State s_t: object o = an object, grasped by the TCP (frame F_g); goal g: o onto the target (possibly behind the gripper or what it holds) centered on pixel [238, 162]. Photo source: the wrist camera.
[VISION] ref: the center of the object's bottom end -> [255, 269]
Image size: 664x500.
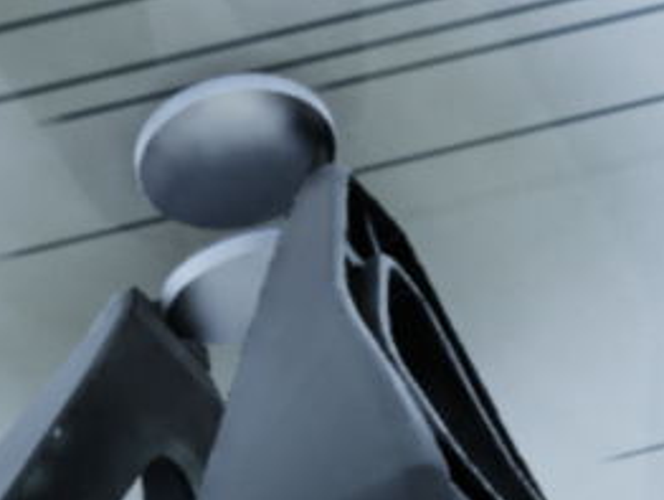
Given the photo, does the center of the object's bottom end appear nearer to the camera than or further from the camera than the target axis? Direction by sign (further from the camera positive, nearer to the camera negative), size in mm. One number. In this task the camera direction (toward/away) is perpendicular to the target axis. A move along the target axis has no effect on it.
12

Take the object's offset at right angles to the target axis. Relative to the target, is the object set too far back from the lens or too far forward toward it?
Too far back from the lens, 12 mm.

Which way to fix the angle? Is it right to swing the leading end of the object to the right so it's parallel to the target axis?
Yes

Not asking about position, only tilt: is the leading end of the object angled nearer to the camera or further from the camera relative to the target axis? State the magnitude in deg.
12° nearer
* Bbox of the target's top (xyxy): [139, 88, 336, 232]
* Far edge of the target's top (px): [253, 228]
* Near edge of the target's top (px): [223, 91]
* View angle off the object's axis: 63°
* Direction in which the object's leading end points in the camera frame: [-0.27, -0.79, 0.55]
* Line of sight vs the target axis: 47°
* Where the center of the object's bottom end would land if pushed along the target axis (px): [249, 242]
